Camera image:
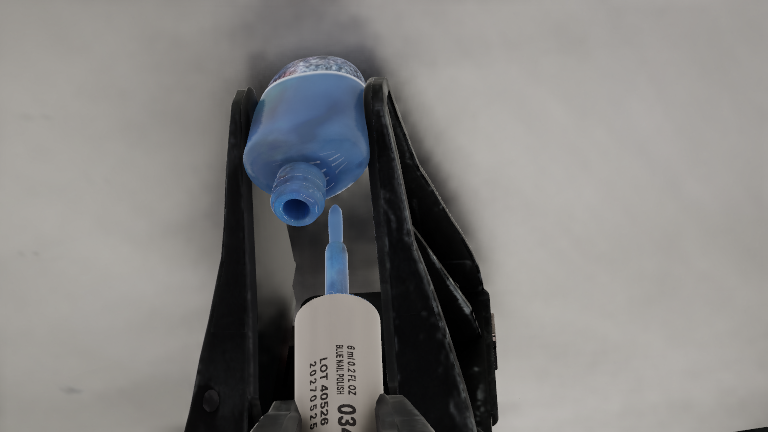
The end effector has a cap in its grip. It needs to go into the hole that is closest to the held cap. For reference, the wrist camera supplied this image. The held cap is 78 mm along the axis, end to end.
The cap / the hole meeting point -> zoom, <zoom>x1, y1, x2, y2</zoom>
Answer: <zoom>260, 120, 460, 320</zoom>
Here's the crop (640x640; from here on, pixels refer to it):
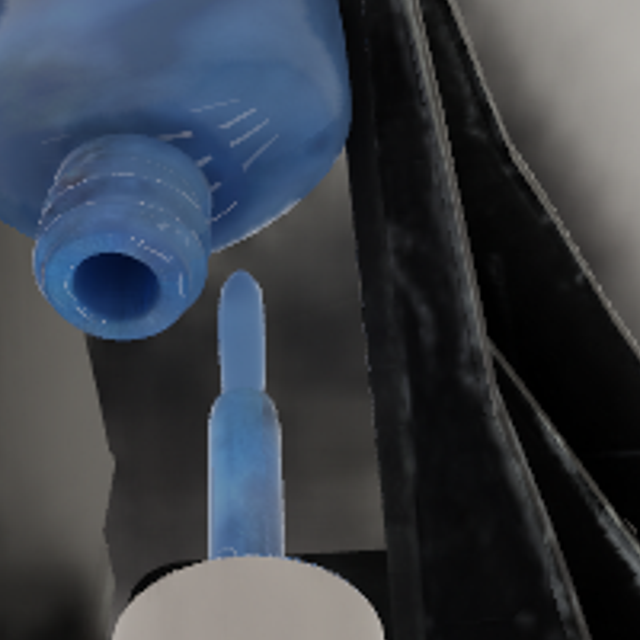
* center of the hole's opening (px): [115, 287]
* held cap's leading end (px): [240, 277]
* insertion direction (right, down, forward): [0.03, -0.66, 0.75]
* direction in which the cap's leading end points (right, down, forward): [-0.06, -0.67, 0.74]
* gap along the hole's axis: 1.9 mm
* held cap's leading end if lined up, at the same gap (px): [112, 304]
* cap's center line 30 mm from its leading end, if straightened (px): [202, 592]
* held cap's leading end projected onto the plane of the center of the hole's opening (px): [242, 260]
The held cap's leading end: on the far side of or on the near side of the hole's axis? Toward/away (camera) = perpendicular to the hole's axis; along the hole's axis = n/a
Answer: near side
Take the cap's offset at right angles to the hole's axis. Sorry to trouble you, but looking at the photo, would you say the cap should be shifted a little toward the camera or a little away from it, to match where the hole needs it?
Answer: away
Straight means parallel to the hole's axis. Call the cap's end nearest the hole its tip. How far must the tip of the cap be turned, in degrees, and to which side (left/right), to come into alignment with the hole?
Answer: 5 degrees, right
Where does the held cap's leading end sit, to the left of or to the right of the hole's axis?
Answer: right
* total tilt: 5°
